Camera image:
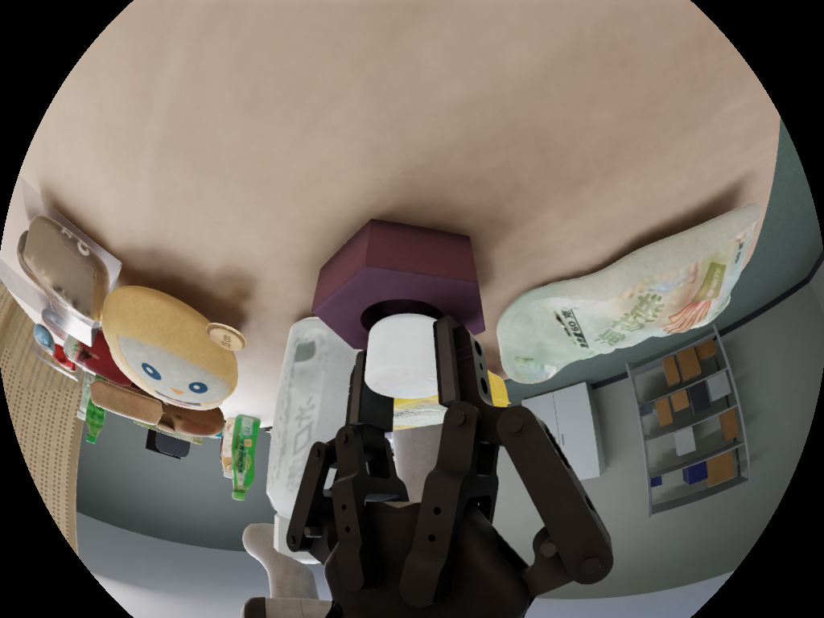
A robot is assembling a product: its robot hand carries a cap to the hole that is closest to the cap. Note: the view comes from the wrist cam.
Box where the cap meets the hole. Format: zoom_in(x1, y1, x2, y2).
zoom_in(330, 240, 500, 410)
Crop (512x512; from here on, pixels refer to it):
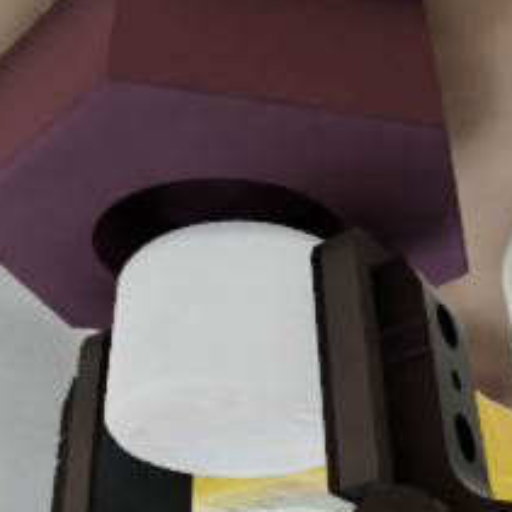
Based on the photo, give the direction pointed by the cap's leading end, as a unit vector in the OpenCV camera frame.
[0.01, -0.80, 0.60]
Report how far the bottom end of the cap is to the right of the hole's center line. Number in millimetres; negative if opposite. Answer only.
3
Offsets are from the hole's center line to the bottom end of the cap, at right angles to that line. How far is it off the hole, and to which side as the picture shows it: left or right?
3 mm to the right
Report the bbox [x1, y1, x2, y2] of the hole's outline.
[92, 177, 347, 303]
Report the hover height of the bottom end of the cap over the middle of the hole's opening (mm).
4
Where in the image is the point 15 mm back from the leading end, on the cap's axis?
[238, 375]
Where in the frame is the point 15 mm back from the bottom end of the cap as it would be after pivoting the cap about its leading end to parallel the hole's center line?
[239, 379]
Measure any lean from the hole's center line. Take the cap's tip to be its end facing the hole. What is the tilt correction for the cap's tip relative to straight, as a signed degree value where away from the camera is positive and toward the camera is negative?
-5°
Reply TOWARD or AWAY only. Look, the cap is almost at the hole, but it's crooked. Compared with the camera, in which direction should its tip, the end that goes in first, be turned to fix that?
TOWARD
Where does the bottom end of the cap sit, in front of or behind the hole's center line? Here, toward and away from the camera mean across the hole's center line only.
Behind
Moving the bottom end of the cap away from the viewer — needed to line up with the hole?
No
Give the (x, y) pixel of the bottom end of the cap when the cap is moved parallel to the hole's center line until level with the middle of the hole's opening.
[239, 268]
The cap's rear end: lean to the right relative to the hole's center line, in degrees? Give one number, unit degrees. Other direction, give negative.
-1
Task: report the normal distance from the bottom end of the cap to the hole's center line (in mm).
7
